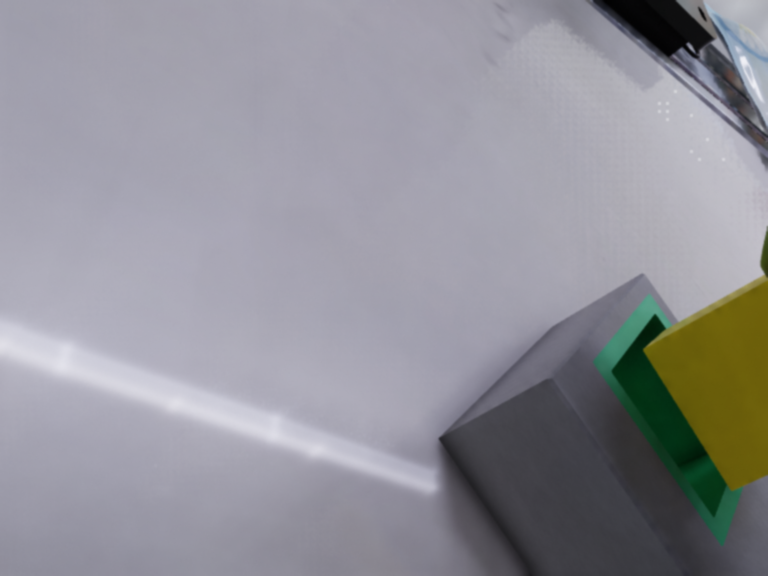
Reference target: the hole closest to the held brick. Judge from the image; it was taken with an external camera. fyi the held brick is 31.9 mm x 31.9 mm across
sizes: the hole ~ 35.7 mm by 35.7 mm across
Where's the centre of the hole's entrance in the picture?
x=682, y=407
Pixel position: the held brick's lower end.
x=694, y=403
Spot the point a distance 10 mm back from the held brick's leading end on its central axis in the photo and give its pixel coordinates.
x=737, y=381
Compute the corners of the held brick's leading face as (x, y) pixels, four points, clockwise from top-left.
x=642, y=349, x=664, y=330, x=740, y=451, x=731, y=492
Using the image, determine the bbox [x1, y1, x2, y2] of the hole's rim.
[610, 313, 744, 518]
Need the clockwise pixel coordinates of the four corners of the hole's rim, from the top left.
x=655, y=313, x=744, y=438, x=714, y=518, x=610, y=371
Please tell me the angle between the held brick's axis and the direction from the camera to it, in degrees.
79
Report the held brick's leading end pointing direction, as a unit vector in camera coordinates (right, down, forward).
[-0.75, 0.51, 0.41]
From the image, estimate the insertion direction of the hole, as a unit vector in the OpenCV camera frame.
[-0.65, 0.48, 0.59]
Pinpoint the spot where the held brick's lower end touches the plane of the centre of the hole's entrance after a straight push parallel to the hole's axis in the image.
x=679, y=410
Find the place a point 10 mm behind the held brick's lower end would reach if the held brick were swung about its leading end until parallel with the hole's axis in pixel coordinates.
x=736, y=384
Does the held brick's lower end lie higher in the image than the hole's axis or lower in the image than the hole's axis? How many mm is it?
0.4 mm lower
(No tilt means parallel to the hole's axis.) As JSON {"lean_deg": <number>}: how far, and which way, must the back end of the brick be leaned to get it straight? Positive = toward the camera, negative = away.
{"lean_deg": 12}
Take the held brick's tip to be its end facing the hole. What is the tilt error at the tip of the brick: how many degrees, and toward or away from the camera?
12° toward the camera
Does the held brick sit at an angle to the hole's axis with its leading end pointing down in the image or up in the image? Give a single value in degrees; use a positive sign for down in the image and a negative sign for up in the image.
2
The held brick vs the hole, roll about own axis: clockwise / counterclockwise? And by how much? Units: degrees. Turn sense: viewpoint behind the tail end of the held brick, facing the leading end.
8° clockwise
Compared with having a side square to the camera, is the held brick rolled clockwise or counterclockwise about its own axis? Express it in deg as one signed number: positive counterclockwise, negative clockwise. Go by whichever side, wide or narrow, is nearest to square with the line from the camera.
7
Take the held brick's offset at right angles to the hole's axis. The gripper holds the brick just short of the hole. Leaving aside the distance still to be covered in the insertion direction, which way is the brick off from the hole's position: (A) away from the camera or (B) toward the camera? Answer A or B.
B
